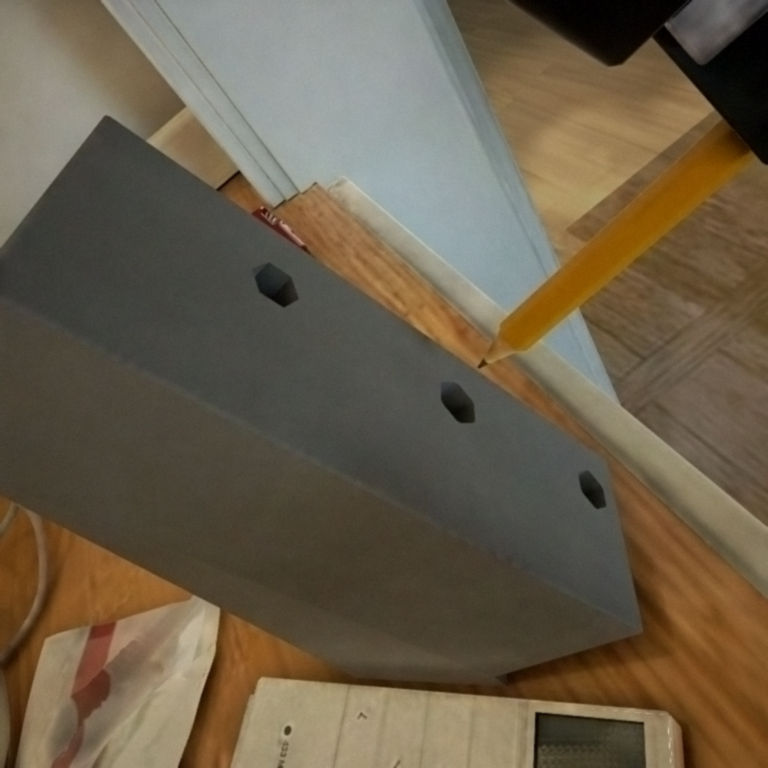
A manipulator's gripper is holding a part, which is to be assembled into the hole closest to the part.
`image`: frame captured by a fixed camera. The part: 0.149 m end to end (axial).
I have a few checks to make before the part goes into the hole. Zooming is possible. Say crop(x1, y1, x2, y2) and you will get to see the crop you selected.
crop(360, 180, 610, 430)
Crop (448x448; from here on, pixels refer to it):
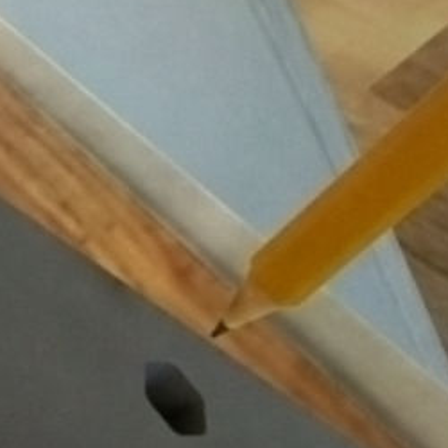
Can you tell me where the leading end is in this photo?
(212, 336)
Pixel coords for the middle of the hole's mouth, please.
(175, 398)
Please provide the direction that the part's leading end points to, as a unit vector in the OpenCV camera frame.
[-0.53, 0.54, 0.66]
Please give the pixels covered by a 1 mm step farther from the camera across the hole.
4.0
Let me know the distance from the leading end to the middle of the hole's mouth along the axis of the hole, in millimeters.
9.8
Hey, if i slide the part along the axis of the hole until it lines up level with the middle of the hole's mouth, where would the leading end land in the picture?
(156, 374)
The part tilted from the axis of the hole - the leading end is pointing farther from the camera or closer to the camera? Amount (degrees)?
6.2° farther
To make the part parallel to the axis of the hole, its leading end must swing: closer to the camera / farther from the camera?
closer
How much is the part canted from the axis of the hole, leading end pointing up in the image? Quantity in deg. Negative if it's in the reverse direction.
-5.7
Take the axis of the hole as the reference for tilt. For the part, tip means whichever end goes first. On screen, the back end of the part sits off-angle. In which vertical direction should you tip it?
Down
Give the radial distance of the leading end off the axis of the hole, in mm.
4.0
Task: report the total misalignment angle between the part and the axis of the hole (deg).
8.4
